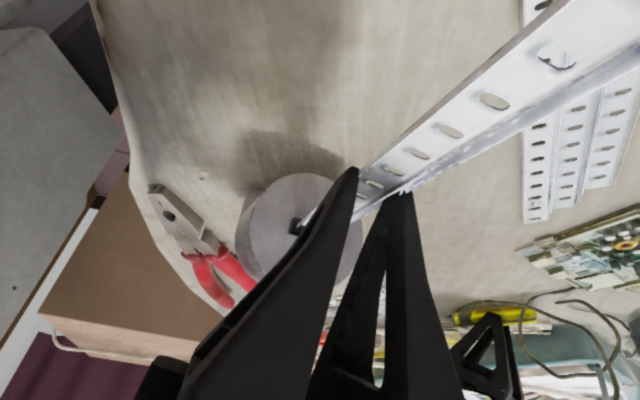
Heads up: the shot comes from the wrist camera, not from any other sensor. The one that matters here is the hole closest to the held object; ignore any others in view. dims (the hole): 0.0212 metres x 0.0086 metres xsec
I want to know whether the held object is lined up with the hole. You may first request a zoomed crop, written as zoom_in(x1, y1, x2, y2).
zoom_in(250, 180, 350, 280)
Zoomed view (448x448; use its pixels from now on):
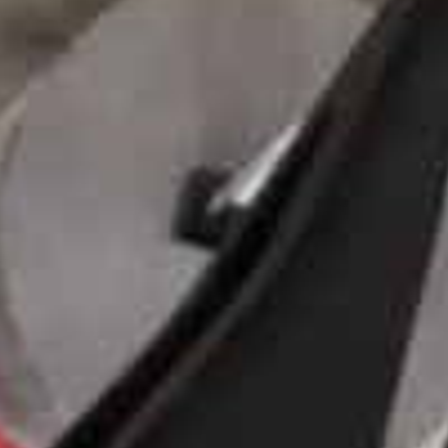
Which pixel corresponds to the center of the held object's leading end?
(271, 227)
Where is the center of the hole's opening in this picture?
(268, 229)
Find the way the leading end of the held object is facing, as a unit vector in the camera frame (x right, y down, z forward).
[-0.30, 0.27, 0.91]
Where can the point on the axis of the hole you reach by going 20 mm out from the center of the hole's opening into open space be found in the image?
(327, 210)
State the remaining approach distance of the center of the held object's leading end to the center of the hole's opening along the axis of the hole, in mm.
0.9 mm
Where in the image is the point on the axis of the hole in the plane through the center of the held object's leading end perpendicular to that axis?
(270, 228)
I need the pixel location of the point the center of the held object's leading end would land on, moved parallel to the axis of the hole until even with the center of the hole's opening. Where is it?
(268, 228)
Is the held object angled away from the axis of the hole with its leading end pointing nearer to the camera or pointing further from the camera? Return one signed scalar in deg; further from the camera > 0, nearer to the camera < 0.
+2
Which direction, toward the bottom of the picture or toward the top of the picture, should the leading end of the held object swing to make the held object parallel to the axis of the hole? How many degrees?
up, 5°
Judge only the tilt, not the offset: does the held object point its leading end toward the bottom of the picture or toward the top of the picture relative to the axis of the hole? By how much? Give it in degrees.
down, 5°
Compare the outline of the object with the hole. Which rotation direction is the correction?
Counterclockwise
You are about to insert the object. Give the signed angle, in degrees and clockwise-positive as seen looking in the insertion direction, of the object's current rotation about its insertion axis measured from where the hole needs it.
+4°
